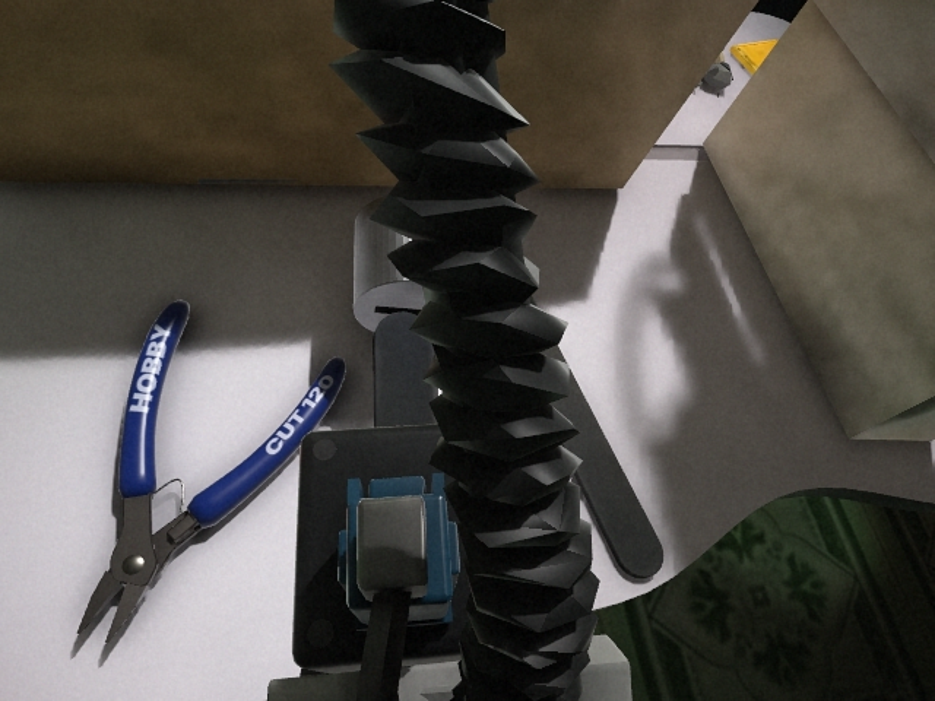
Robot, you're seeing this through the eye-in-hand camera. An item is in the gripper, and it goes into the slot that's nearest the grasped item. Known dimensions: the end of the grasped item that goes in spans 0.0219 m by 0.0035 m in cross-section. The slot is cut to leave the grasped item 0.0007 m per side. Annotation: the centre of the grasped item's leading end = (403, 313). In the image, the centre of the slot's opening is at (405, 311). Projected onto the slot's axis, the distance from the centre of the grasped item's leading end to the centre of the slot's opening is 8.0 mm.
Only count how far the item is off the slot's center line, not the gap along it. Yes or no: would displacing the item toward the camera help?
No
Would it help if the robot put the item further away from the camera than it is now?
Yes
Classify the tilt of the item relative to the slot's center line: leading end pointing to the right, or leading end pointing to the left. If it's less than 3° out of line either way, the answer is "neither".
neither
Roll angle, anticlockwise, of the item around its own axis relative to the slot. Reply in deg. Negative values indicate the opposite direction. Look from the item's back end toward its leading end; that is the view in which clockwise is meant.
-3
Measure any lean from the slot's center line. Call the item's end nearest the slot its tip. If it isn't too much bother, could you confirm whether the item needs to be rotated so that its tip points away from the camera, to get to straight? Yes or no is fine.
Yes
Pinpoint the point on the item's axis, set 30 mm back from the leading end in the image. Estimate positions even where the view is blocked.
(406, 393)
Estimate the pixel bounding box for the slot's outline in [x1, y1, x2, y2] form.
[373, 305, 436, 317]
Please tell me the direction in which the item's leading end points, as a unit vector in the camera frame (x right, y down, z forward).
[-0.06, -0.93, 0.37]
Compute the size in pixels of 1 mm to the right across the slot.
2.6
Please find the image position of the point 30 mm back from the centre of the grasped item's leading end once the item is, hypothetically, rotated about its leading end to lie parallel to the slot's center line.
(406, 388)
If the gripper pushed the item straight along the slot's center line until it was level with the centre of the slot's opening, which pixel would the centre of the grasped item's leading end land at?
(403, 295)
